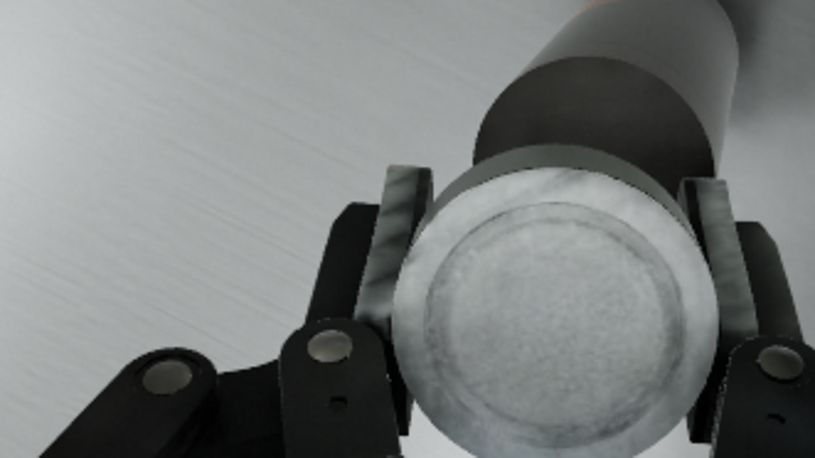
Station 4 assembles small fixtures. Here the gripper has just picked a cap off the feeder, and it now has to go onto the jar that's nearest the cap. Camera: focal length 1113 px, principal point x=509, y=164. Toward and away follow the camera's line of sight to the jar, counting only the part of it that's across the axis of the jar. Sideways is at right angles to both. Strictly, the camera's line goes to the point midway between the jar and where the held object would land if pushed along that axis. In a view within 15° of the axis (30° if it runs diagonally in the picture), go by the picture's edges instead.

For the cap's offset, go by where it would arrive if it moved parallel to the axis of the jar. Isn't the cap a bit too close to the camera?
No

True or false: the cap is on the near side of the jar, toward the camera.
False

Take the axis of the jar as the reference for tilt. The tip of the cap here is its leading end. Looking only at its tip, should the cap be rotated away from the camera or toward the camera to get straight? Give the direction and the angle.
Toward the camera, 9°

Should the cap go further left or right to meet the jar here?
left

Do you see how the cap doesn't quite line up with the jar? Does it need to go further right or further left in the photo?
It needs to go further left.

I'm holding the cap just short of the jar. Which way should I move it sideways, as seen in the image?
Left.

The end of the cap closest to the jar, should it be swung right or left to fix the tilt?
It should be swung right.

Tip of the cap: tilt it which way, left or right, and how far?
9° to the right

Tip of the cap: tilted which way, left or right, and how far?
9° to the left
